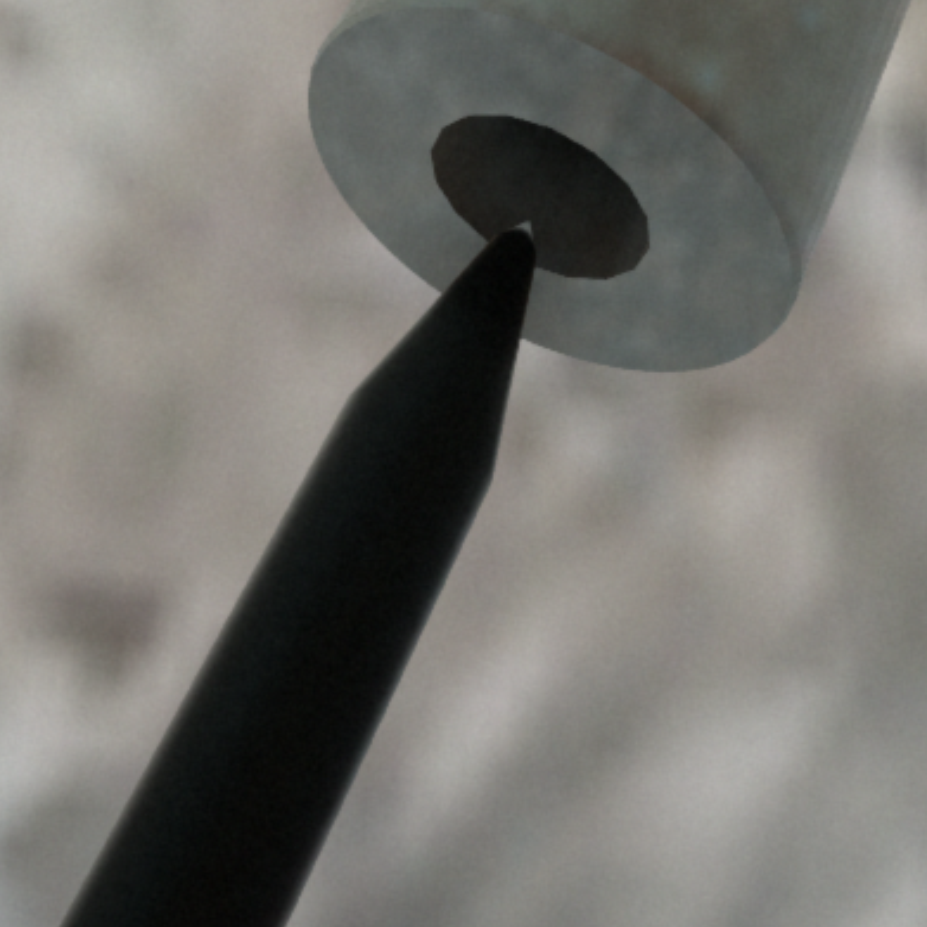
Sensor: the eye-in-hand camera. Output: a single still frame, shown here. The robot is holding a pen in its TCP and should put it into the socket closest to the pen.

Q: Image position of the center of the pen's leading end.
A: (529, 220)
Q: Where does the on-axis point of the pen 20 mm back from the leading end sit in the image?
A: (358, 558)
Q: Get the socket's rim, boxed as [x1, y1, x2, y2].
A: [430, 115, 649, 279]
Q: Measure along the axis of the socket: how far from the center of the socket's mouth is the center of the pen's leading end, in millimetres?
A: 2 mm
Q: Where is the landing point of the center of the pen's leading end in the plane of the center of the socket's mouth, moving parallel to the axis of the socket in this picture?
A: (547, 184)
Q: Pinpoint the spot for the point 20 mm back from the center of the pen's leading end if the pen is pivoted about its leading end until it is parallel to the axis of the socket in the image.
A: (349, 567)
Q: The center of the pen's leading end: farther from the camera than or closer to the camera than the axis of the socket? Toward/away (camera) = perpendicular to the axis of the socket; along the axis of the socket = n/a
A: closer
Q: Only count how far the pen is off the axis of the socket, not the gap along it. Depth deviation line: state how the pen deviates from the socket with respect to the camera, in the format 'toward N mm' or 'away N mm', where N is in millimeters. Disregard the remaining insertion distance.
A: toward 2 mm
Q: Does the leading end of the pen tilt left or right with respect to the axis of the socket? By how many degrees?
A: 0 degrees
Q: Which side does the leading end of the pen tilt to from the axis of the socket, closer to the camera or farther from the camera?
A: farther
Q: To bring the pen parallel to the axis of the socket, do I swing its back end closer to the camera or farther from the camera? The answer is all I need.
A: farther
